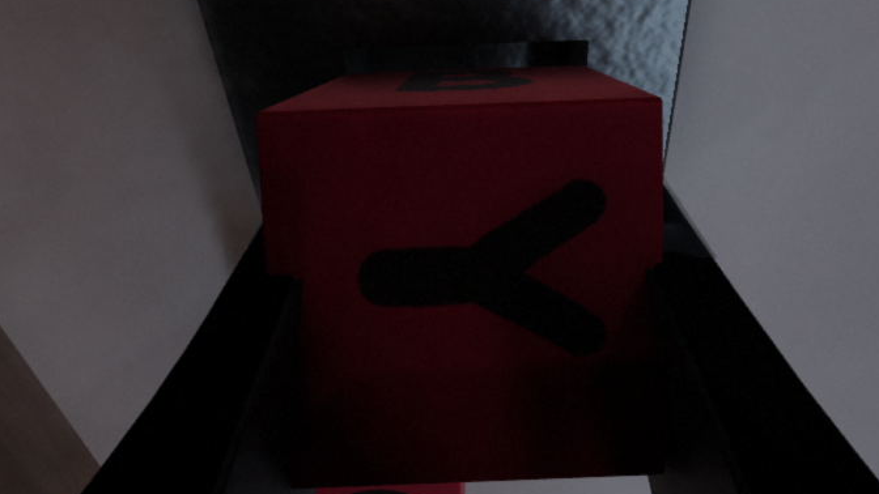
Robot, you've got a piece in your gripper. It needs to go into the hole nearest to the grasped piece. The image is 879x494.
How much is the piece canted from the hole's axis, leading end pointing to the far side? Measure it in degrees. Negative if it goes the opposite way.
26
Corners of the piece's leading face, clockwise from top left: (346, 73), (585, 64), (589, 292), (358, 301)
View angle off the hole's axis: 38°
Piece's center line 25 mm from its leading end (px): (469, 226)
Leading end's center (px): (470, 184)
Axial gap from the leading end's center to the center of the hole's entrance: 1.15 cm
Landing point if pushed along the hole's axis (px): (470, 150)
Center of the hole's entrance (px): (470, 142)
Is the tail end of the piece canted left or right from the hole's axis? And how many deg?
0°
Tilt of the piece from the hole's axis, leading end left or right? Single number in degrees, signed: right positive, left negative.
0
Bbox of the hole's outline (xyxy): [342, 39, 588, 226]
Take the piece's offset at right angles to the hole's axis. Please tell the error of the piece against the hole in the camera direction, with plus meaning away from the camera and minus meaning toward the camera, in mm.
+2.5 mm
